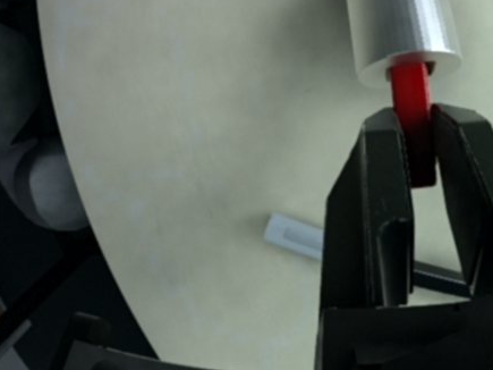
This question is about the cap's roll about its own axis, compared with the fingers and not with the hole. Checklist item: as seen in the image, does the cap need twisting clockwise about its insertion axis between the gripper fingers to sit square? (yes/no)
Yes
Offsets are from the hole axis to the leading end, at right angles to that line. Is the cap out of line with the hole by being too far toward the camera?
Yes
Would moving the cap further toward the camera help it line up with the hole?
No
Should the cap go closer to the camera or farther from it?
Farther
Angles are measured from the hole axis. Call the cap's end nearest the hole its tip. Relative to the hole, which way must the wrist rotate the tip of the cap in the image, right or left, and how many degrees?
Left, 3.6 degrees
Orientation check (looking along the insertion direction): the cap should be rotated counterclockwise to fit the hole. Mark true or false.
False
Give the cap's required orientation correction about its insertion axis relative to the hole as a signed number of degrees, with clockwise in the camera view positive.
8.1°
